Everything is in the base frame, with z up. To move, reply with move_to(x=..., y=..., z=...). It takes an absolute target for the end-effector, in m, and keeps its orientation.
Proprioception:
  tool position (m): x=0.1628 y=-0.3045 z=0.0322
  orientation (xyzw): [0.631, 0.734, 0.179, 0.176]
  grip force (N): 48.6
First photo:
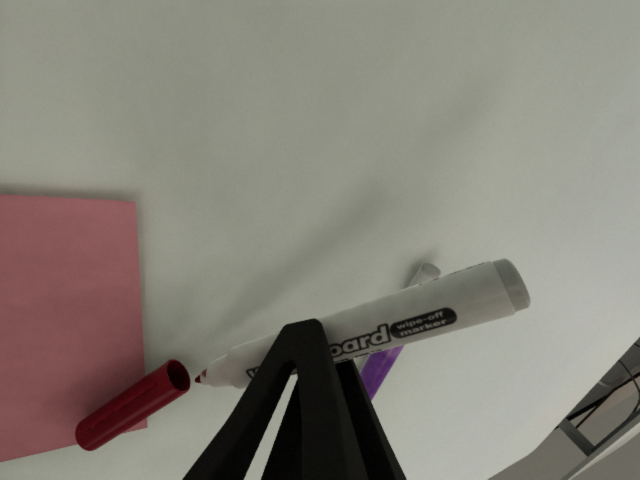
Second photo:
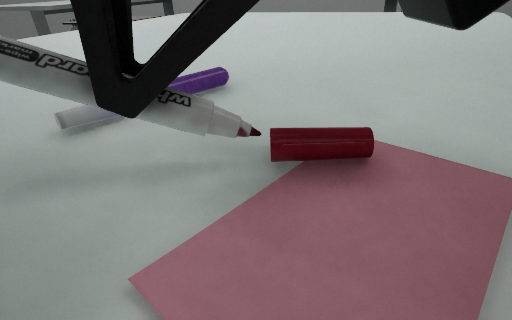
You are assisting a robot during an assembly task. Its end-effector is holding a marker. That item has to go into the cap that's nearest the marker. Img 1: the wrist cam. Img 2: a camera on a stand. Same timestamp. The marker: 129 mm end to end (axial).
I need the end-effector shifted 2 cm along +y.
move_to(x=0.1628, y=-0.2845, z=0.0322)
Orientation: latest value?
[0.631, 0.734, 0.179, 0.176]
